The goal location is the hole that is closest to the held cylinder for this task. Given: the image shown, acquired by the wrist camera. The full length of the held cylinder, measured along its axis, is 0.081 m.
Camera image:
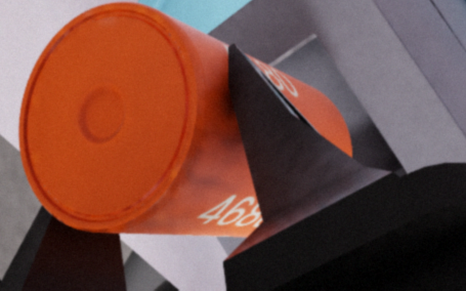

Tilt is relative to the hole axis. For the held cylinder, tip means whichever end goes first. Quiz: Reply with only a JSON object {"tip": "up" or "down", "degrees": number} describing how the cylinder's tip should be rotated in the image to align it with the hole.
{"tip": "up", "degrees": 20.7}
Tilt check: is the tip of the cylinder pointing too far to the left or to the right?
right
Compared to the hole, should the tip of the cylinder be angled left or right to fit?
Left.
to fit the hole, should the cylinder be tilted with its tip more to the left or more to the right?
left
